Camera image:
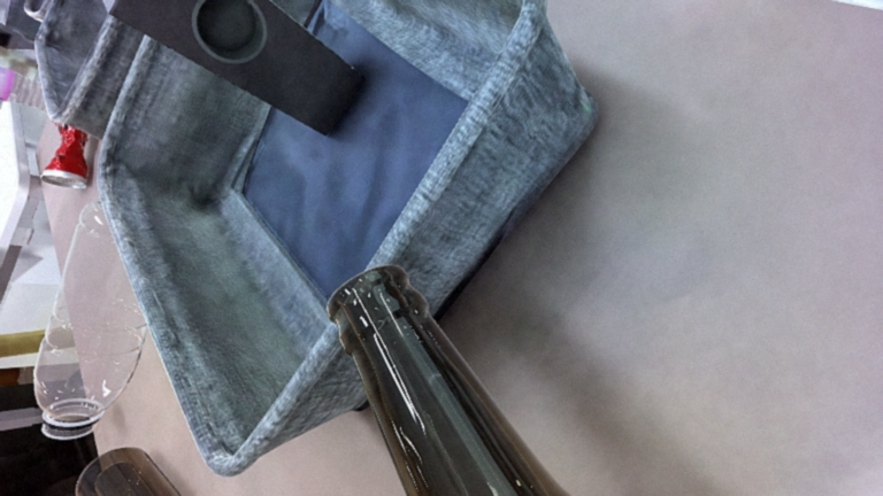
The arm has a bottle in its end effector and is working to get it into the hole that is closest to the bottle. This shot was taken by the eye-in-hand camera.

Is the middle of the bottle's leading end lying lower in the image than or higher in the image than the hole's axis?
Lower
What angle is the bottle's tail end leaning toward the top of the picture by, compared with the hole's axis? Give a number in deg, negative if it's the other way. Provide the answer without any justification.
-13
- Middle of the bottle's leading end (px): [364, 287]
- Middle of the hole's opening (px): [231, 28]
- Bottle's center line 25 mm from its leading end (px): [406, 361]
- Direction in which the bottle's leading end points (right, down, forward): [-0.52, -0.78, 0.33]
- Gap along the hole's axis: 178.1 mm
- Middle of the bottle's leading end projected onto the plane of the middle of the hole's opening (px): [203, 52]
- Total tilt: 13 deg
